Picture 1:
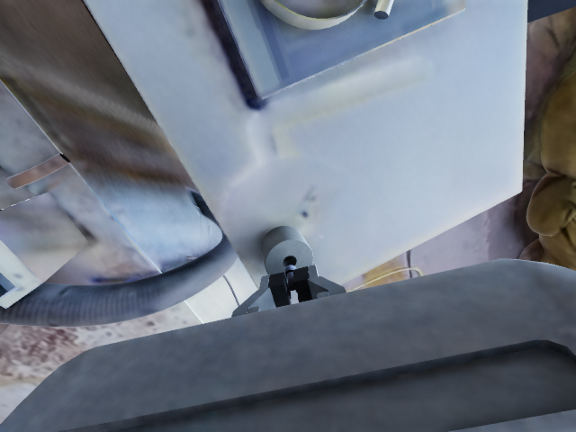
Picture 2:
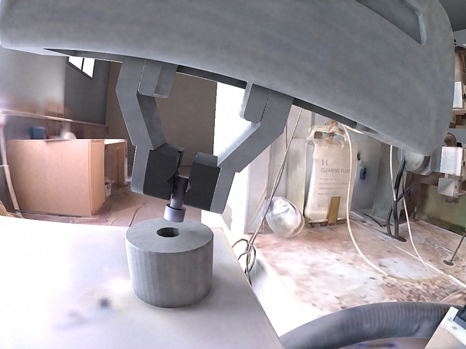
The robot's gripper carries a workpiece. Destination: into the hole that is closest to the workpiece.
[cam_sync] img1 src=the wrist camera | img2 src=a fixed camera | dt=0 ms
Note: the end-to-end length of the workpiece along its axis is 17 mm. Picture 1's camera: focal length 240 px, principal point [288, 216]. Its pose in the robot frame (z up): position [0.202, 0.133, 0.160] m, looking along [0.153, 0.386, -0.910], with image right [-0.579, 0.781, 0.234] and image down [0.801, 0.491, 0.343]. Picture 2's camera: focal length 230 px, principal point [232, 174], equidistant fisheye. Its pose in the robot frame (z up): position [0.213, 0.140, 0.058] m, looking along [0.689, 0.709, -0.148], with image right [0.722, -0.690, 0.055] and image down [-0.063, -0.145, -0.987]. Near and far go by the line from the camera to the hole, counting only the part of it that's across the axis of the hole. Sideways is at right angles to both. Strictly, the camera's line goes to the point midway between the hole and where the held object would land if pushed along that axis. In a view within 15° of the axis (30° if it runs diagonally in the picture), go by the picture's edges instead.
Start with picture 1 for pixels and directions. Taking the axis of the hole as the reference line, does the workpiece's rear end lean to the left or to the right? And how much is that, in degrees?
Left, 12°
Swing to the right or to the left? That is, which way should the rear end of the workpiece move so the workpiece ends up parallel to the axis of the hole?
Right
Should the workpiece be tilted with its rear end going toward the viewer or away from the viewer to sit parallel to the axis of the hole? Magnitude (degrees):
Toward, 2°
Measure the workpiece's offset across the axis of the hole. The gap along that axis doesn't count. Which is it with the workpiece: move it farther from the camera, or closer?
Move it closer to the camera, 2.7 mm.
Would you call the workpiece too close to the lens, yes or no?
No
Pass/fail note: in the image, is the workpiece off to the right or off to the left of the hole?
Off to the left
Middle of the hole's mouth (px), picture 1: [289, 261]
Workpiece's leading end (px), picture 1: [290, 269]
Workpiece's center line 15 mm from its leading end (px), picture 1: [291, 285]
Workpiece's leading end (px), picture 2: [173, 218]
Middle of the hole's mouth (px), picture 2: [169, 232]
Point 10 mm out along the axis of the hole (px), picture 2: [168, 207]
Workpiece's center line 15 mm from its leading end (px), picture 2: [182, 181]
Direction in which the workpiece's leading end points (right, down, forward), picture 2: [-0.26, 0.96, 0.07]
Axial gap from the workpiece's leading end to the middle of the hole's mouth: 4.6 mm
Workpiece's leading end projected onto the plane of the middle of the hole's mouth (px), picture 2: [173, 229]
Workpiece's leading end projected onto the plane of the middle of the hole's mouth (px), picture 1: [289, 266]
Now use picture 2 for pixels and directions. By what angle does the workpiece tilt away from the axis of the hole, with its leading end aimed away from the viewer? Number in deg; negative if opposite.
-1
